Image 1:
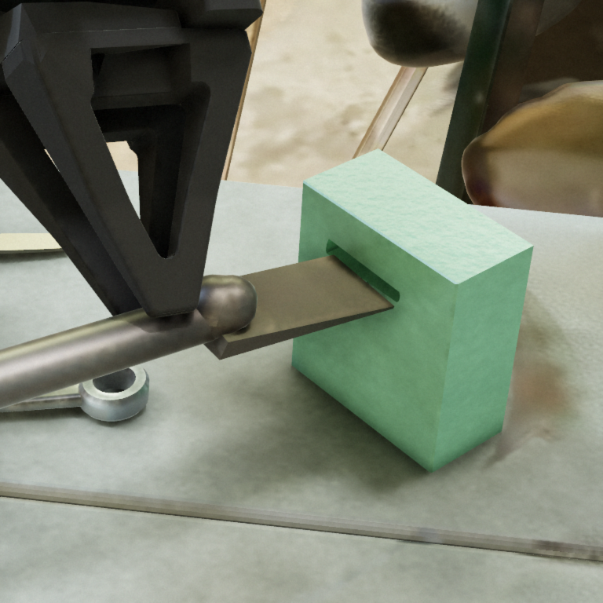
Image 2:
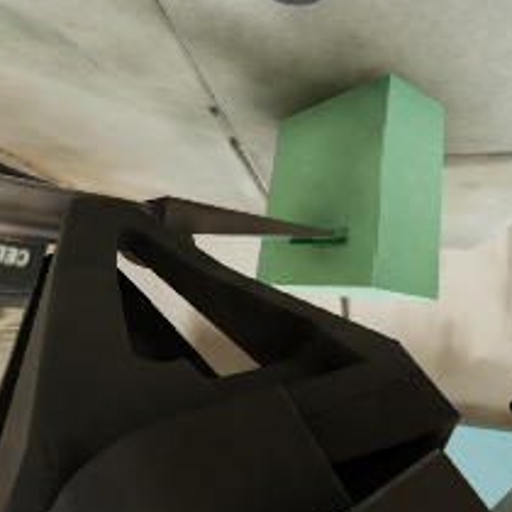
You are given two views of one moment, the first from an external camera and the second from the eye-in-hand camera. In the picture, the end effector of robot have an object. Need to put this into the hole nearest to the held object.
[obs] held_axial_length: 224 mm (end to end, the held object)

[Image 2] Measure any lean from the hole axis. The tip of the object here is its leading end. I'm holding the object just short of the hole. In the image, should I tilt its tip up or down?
Down
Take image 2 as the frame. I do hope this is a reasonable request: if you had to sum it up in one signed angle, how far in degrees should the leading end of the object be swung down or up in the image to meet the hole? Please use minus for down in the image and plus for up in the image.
-4°
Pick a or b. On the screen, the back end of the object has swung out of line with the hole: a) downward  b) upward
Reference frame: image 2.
a
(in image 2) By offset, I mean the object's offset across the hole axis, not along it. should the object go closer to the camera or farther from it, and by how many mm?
closer to the camera, 4 mm
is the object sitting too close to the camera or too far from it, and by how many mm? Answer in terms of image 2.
too far from the camera, 4 mm
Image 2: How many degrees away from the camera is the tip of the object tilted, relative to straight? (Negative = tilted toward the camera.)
6°
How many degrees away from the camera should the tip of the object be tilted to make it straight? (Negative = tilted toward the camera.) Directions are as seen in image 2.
-6°
